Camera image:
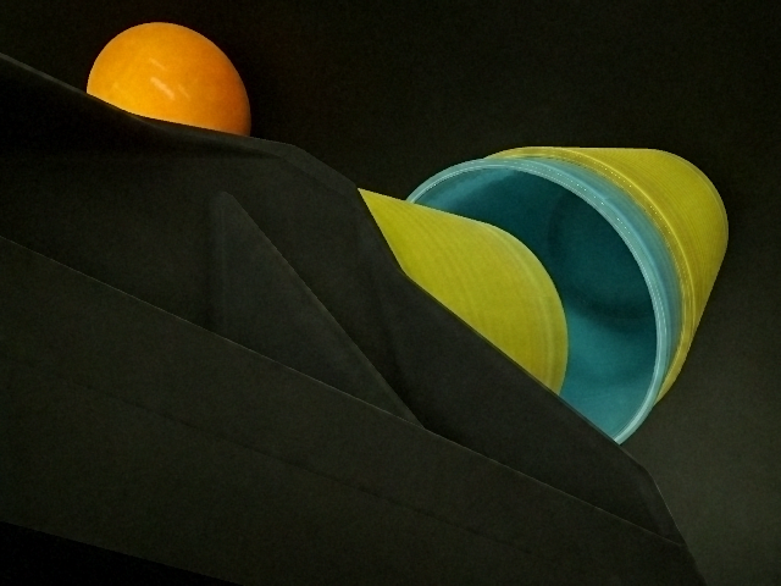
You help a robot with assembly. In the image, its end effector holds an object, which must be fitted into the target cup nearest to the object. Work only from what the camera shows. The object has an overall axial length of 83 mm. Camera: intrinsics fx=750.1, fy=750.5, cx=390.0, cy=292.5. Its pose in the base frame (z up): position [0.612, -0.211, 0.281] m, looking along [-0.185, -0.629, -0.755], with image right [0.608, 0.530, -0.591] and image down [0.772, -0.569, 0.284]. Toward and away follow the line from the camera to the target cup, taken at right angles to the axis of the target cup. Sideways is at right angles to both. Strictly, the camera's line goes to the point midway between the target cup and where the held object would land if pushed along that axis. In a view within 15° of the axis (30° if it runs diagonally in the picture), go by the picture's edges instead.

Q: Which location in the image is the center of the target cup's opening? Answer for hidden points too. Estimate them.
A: (503, 320)
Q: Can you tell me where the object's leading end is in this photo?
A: (465, 336)
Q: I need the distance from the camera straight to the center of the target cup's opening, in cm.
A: 18.4 cm
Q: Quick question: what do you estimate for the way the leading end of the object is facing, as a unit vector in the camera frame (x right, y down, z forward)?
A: [0.64, -0.07, 0.76]
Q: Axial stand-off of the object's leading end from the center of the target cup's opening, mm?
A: 9.6 mm
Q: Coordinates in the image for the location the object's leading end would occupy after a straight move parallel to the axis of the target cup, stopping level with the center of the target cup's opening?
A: (485, 323)
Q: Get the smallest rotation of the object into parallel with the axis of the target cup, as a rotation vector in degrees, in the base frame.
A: [6, 11, 0]
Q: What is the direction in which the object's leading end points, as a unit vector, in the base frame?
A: [0.20, -0.10, -0.98]
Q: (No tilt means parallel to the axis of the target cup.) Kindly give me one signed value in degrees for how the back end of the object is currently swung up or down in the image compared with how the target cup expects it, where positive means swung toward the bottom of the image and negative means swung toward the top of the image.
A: -12°
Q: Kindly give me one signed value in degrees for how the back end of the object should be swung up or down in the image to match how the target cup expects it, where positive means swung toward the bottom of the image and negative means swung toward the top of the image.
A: +12°
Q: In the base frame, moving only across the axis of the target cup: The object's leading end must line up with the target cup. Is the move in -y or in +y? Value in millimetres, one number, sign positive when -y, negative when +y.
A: -4.9
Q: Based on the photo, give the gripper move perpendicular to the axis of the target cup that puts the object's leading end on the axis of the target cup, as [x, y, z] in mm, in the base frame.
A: [2.6, 4.9, 0.0]
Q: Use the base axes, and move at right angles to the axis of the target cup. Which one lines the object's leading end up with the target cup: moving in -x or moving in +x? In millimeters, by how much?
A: +x, 2.6 mm
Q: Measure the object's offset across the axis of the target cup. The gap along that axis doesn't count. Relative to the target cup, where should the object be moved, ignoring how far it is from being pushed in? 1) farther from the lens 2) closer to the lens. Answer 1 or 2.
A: 2
